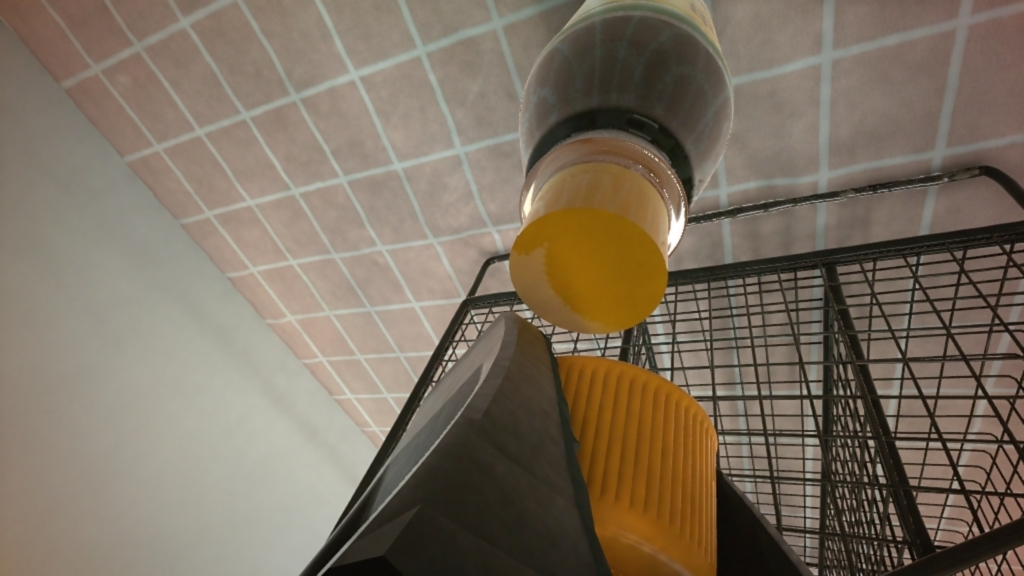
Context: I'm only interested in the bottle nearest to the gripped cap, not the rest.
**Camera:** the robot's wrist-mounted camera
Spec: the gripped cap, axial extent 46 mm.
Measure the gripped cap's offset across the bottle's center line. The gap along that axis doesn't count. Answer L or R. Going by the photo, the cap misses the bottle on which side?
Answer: R
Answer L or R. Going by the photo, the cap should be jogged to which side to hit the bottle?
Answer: L
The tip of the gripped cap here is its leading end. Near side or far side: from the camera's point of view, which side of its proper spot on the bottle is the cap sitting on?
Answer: Far side
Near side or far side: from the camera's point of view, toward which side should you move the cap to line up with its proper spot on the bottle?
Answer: Near side
